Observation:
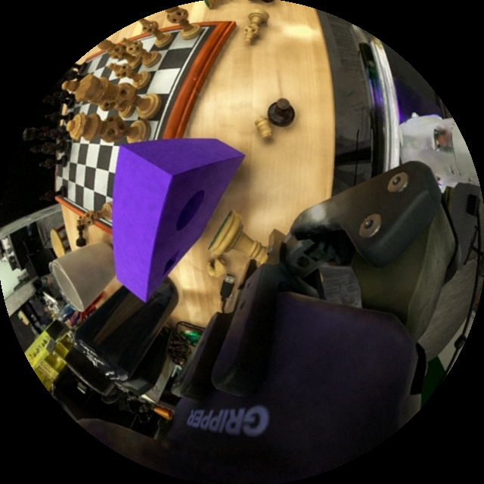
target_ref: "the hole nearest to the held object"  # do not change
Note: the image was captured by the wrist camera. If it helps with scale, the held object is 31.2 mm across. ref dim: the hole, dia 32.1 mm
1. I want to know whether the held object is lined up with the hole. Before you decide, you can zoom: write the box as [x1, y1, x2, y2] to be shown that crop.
[140, 130, 300, 290]
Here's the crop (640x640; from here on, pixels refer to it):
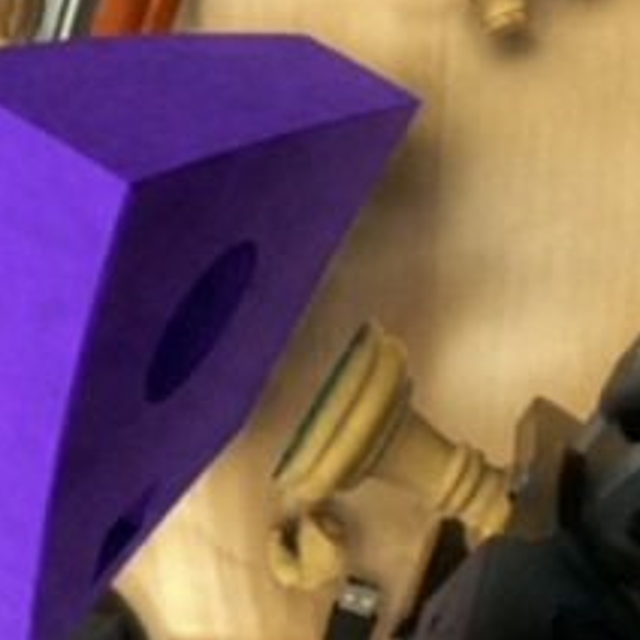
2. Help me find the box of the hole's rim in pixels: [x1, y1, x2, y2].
[143, 239, 258, 404]
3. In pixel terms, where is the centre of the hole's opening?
[202, 323]
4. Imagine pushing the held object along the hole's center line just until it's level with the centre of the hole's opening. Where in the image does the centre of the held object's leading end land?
[202, 323]
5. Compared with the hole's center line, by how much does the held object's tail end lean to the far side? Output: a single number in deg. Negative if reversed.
+5
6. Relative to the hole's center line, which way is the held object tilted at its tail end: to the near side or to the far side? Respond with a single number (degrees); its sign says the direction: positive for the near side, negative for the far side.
-5
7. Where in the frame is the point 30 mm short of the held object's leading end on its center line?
[470, 490]
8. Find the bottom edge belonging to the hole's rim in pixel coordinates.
[150, 404]
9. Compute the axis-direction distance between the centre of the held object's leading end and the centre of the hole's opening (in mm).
23 mm
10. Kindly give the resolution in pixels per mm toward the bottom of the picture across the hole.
6.1
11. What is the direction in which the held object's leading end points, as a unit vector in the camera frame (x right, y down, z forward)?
[-0.85, -0.50, -0.17]
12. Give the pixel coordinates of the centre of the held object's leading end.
[317, 399]
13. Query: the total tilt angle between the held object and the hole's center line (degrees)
5°
